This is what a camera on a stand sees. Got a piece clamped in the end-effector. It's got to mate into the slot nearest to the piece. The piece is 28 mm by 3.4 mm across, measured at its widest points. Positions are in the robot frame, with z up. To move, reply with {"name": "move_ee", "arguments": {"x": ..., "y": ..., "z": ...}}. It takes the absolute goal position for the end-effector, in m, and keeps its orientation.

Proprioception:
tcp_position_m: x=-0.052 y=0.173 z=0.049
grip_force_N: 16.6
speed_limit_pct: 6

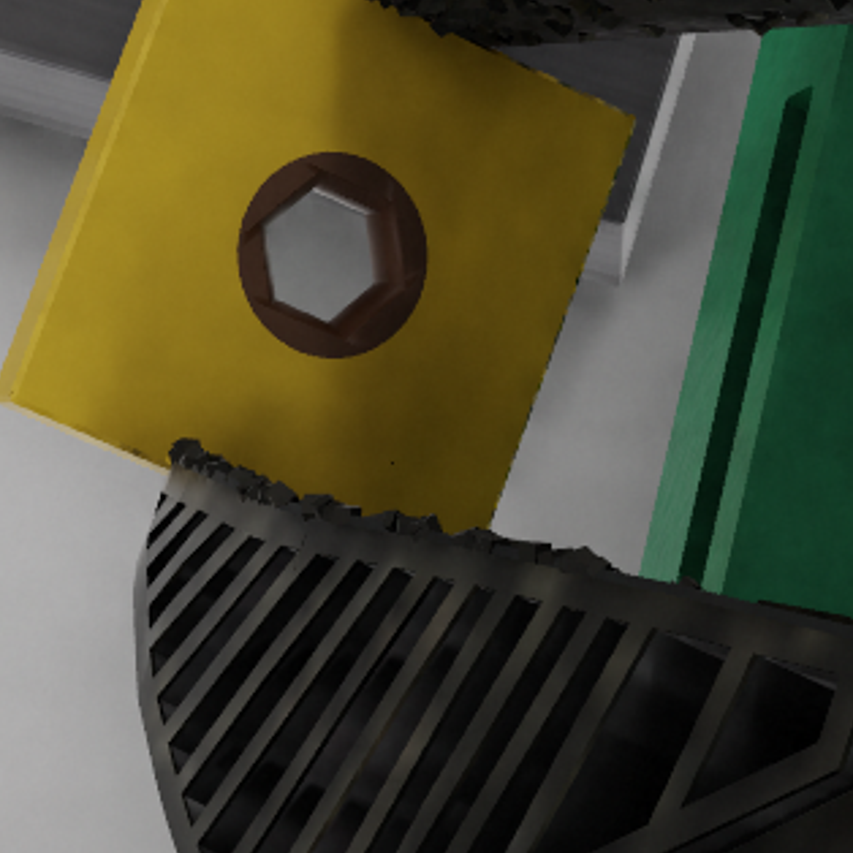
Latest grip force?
16.6 N

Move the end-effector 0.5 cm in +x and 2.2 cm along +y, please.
{"name": "move_ee", "arguments": {"x": -0.047, "y": 0.195, "z": 0.049}}
